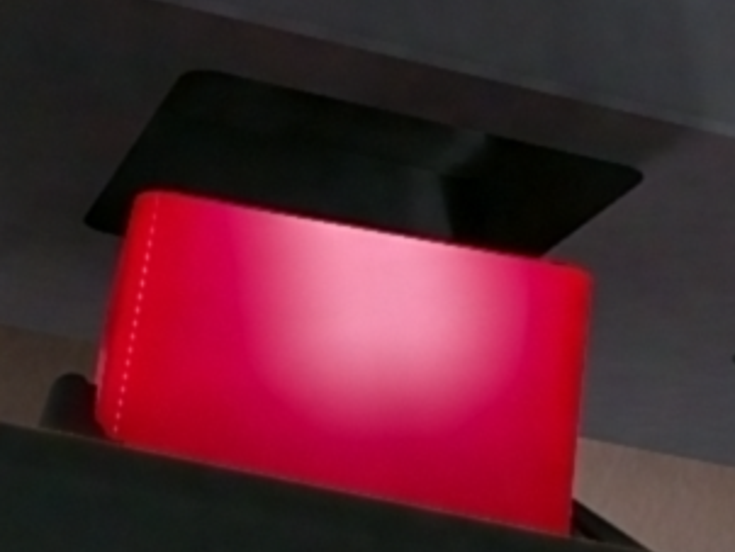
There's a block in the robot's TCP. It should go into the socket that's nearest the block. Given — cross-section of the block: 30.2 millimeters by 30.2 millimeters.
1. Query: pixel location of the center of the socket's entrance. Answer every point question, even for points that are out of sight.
(346, 201)
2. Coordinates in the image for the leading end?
(332, 289)
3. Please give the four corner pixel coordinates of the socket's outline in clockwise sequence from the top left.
(187, 64), (655, 172), (469, 309), (77, 227)
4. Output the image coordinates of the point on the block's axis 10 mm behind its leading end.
(312, 427)
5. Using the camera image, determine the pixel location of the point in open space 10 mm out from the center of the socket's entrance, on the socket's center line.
(332, 333)
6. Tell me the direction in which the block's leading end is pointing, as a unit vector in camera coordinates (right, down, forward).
[0.14, -0.91, 0.39]
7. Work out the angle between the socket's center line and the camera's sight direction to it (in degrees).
68
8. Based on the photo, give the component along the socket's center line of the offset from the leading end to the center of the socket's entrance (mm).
7
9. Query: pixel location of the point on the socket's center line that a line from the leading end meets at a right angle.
(337, 290)
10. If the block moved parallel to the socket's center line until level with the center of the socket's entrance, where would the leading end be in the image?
(341, 201)
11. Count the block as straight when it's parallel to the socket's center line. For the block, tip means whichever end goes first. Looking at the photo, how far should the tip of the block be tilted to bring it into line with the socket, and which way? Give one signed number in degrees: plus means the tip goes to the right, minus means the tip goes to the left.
-2°
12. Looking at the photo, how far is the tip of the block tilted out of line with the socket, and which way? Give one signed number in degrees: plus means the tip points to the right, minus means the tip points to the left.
2°
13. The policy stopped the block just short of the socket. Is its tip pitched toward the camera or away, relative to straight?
Its tip is pitched toward the camera.
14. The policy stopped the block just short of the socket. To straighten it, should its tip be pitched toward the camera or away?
Its tip should be pitched away from the camera.
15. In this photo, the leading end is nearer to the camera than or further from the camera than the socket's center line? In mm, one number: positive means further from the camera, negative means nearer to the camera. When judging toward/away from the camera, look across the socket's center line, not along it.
0
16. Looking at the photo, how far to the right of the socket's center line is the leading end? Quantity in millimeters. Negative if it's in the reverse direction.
0
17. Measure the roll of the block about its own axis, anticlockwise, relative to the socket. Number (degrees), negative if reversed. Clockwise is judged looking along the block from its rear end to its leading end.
9
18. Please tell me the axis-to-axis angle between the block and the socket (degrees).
3
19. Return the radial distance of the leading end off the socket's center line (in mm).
0
